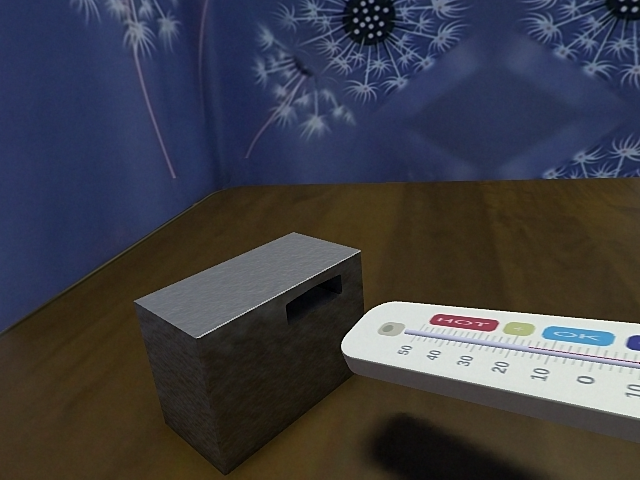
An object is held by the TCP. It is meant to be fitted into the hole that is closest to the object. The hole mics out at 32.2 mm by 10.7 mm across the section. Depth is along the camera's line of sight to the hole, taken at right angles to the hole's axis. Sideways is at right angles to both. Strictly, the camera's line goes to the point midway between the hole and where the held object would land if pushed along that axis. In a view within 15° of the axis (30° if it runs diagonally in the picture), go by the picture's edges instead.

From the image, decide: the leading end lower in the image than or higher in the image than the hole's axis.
lower
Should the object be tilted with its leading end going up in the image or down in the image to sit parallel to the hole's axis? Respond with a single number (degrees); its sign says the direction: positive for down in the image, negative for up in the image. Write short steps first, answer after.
Leading end at (358, 333)
50 mm back along its center line: (493, 355)
If it were straight, that would be at (493, 389)
The difference has a component of 31.8 px up in the image
At about 3.54 px/mm, that's 31.8 / 3.54 = 9.0 mm
Its tail end leans asin(9.0 / 50) = 10° that way, so its leading end points down in the image
So: -10
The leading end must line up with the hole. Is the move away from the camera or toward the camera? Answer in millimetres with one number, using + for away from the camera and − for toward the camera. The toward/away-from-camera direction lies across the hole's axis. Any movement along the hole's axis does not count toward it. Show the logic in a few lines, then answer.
Leading end at (358, 333), hole at (315, 298)
Gap along the axis ≈ 28.8 mm
Pushed straight in, it lands at (302, 309)
Its miss has a component of 7.9 px toward the camera
Scale that way ≈ 1.61 px/mm
Offset = 7.9 / 1.61 = 4.9 mm
So: 4.9
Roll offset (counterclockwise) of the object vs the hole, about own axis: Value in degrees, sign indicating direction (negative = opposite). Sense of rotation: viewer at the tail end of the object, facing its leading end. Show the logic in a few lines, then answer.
Across its leading end, its midline runs from (354, 323) to (362, 342)
Matched to the hole, that would run from (356, 322) to (361, 344)
So it's rolled about 12° counterclockwise
So: 12
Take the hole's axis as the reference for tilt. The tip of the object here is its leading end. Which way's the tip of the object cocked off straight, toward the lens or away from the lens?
Away
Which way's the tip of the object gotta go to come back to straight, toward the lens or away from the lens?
Toward
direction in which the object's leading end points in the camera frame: [-0.70, 0.02, 0.71]
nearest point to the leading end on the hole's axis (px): (371, 319)
